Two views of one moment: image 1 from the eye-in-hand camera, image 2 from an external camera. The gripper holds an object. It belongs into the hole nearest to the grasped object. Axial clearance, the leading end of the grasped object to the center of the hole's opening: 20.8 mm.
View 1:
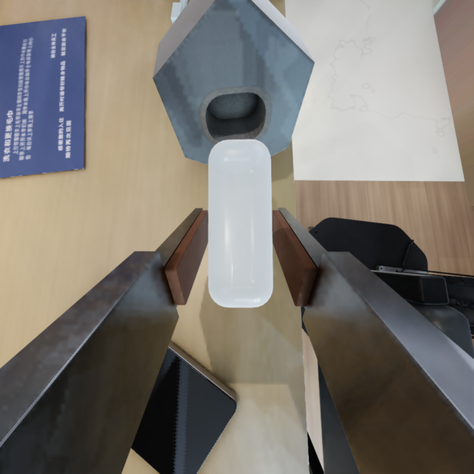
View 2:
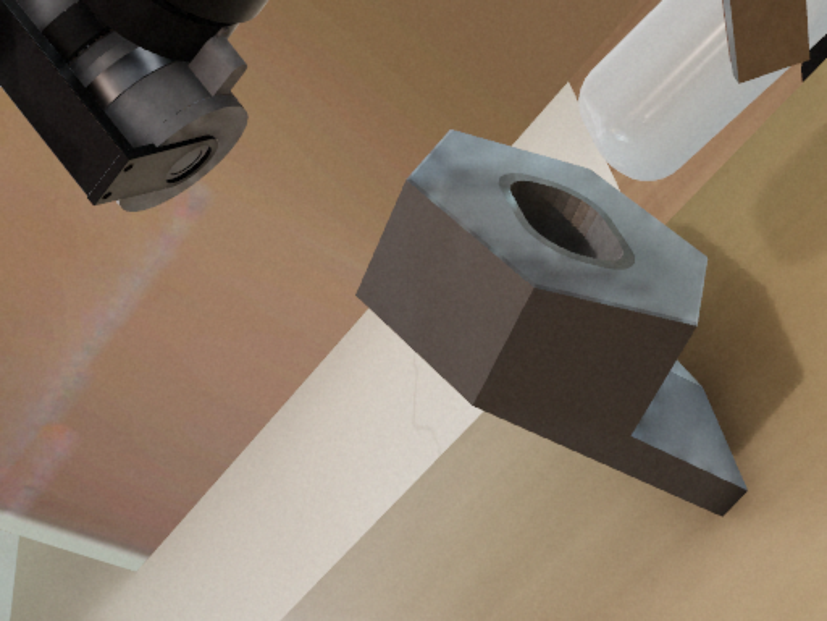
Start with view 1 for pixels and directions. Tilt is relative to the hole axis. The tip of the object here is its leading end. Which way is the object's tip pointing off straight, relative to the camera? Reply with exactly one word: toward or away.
toward

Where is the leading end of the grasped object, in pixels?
[239, 145]

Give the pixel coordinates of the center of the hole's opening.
[235, 121]

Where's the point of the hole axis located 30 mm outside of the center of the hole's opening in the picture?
[241, 157]

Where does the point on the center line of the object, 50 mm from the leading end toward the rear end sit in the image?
[240, 234]

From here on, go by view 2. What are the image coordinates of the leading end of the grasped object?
[602, 149]

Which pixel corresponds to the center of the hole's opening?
[566, 219]

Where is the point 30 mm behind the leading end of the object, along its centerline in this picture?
[694, 62]

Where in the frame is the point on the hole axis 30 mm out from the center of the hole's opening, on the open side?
[619, 116]

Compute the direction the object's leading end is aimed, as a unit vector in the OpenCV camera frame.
[-0.66, 0.64, 0.39]

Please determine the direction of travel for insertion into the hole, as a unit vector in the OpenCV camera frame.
[-0.38, 0.80, 0.47]

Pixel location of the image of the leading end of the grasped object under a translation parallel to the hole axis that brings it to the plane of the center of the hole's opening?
[566, 219]

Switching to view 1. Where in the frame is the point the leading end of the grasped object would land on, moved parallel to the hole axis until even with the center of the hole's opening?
[235, 121]
